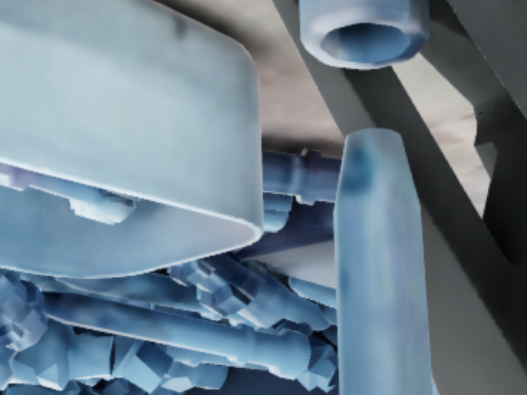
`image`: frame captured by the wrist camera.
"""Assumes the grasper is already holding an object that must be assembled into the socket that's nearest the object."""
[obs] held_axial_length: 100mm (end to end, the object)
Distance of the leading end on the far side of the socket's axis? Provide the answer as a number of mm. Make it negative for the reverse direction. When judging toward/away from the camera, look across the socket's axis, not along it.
7.0

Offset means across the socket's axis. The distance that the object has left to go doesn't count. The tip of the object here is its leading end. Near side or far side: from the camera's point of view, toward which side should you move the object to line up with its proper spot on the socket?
Near side

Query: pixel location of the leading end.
[373, 138]

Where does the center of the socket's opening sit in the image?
[365, 43]

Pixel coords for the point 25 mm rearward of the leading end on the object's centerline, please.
[383, 341]

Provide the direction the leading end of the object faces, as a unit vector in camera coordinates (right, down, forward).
[-0.06, -0.96, 0.28]

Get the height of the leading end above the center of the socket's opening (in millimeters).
9.3 mm

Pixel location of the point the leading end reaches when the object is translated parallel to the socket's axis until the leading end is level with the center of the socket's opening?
[369, 68]
